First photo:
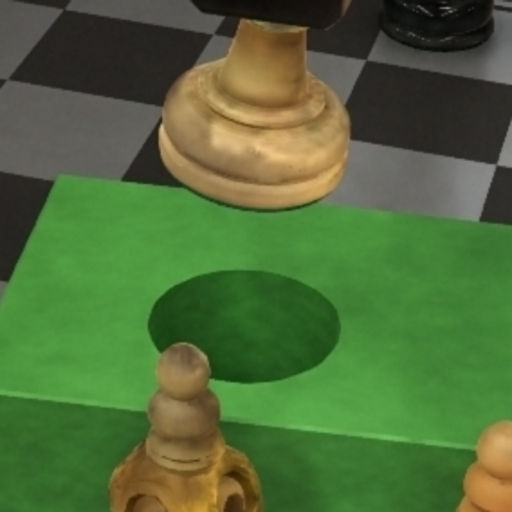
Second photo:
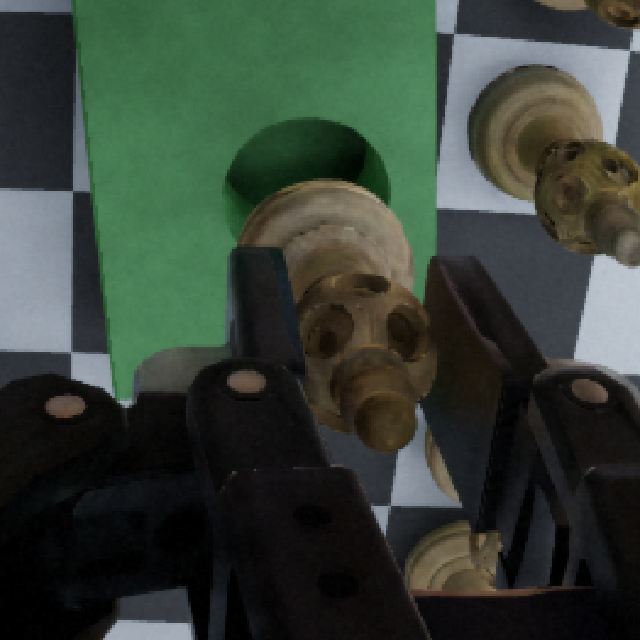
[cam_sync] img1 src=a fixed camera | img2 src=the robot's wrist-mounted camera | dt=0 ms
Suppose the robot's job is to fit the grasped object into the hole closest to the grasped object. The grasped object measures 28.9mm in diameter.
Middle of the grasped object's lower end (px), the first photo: (250, 161)
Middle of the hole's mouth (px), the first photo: (245, 324)
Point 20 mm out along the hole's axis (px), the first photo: (248, 221)
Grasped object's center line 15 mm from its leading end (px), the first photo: (263, 76)
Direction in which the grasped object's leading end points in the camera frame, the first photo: [-0.18, 0.74, 0.64]
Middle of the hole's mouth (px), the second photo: (306, 198)
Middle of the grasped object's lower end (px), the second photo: (320, 261)
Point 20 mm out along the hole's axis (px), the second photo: (317, 237)
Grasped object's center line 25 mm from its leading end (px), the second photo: (338, 311)
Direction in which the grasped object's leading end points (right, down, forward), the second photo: [-0.03, -0.36, 0.93]
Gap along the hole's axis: 30.7 mm
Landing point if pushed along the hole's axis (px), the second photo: (304, 197)
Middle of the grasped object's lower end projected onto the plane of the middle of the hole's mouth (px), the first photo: (246, 322)

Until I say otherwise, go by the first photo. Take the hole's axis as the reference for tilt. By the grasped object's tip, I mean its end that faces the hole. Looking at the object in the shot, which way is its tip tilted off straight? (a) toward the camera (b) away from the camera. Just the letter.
b

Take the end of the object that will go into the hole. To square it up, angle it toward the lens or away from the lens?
Toward the lens

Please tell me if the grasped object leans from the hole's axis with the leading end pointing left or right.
Left

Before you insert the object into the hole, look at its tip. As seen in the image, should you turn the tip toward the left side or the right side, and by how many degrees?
The right side, 6 degrees

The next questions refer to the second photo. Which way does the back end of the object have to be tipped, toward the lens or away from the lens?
Away from the lens

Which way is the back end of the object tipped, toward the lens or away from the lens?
Toward the lens
